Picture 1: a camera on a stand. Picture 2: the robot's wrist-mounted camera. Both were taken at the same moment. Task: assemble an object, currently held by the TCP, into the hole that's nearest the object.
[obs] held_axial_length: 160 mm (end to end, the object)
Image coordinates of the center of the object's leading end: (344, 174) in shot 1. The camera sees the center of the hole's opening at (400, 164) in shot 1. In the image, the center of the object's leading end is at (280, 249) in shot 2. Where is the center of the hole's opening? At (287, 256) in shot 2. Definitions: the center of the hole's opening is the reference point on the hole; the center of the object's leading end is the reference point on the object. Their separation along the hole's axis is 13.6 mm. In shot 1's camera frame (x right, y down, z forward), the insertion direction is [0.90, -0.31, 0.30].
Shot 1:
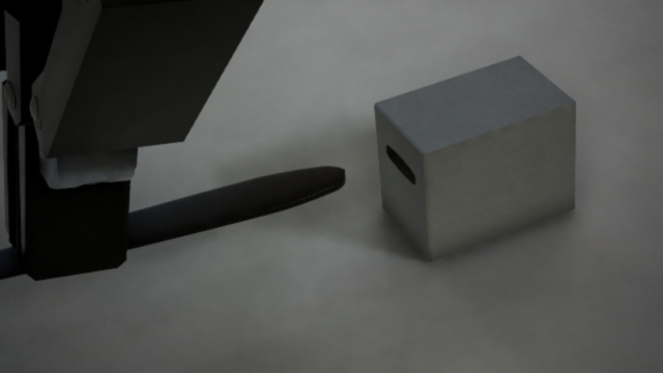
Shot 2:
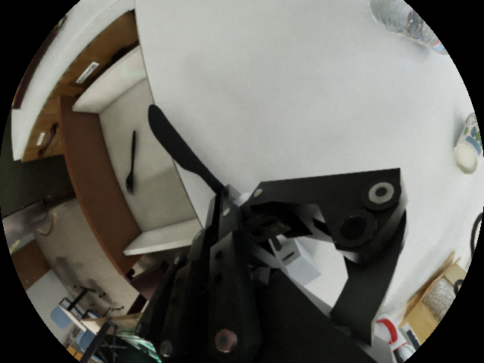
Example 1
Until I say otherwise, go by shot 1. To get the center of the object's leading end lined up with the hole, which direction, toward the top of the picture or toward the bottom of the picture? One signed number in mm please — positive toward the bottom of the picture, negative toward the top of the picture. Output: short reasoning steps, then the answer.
Leading end at (344, 174), hole at (400, 164)
Gap along the axis ≈ 13.6 mm
Pushed straight in, it lands at (398, 155)
Its miss has a component of 9.2 px toward the top of the picture
Scale that way ≈ 4.41 px/mm
Offset = 9.2 / 4.41 = 2.1 mm
=> 2.1
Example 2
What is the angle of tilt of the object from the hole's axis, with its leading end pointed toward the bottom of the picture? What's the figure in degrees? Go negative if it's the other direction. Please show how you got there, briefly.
Leading end at (344, 174)
30 mm back along its center line: (218, 208)
If it were straight, that would be at (220, 216)
The difference has a component of 8.9 px toward the top of the picture
At about 4.59 px/mm, that's 8.9 / 4.59 = 1.9 mm
Its rear end leans asin(1.9 / 30) = 4° that way, so its leading end points toward the bottom of the picture
=> 4
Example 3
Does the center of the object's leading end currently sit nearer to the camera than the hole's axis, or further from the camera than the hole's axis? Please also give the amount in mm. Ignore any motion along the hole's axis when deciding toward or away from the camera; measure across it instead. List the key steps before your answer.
Shot 1: leading end at (344, 174), hole at (400, 164)
Shot 2: leading end at (280, 249), hole at (287, 256)
Let g be the gap along the axis, d the offset away from shot 1's camera, and s the offset downward in shot 1
s ≈ -2.1 mm
In shot 1 it looks 12.5 mm out along the axis: 0.94 g + 0.35 d = 12.5
In shot 2 it looks 0.1 mm across the axis (down is positive): -0.95 d + 0.31 s = 0.1
Solving: g = 13.6 mm, d = -0.8 mm
=> 0.8 mm nearer
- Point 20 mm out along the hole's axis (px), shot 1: (321, 192)
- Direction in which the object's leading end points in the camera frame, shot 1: [0.92, -0.25, 0.30]
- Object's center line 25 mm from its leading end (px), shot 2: (262, 233)
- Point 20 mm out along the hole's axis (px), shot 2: (274, 244)
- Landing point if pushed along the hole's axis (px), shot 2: (288, 257)
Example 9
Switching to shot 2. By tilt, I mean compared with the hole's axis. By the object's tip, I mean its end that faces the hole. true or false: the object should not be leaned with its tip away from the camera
true
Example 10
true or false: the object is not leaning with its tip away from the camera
false
